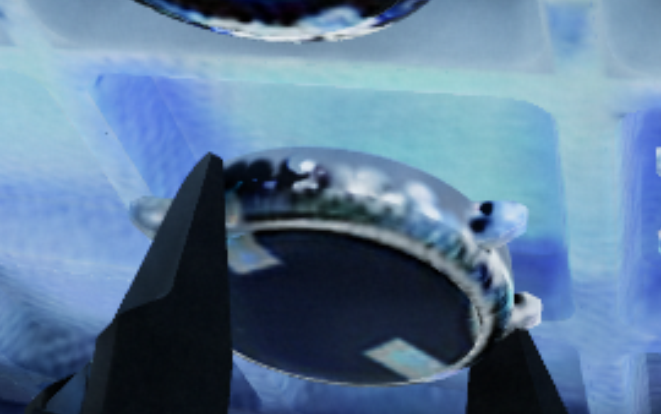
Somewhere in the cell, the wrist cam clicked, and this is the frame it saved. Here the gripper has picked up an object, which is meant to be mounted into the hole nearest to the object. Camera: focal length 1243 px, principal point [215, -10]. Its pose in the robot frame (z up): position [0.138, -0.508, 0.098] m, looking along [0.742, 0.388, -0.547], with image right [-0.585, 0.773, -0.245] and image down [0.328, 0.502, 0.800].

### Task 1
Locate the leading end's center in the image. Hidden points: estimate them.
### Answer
[339, 231]
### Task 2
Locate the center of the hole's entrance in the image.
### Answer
[345, 209]
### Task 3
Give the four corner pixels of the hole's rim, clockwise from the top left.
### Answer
[70, 68], [557, 104], [579, 329], [204, 278]
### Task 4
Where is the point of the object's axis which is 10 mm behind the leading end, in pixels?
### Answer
[330, 298]
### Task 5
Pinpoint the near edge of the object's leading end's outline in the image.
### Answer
[357, 139]
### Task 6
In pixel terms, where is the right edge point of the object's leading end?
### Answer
[497, 260]
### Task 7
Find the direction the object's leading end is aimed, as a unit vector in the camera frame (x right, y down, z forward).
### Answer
[0.18, -0.72, 0.67]
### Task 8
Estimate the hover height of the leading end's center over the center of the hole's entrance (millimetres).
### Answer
3.7 mm
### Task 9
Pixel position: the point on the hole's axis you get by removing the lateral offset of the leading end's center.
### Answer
[339, 233]
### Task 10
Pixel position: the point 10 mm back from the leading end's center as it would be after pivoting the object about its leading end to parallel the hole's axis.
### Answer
[324, 302]
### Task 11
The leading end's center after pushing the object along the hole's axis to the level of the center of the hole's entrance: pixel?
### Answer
[344, 206]
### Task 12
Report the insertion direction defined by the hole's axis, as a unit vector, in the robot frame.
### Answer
[0.00, 0.00, -1.00]
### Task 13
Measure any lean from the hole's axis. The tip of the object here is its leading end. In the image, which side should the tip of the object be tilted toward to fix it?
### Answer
Right
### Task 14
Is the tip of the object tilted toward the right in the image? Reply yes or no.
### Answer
no
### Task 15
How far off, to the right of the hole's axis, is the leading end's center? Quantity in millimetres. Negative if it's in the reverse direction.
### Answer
-0.1
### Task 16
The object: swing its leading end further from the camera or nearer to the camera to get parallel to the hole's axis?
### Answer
nearer
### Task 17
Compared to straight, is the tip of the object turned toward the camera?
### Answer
No
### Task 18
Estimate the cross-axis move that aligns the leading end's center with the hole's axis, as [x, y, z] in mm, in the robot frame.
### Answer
[0.4, 0.5, 0.0]
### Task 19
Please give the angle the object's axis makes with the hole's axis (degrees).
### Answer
9°
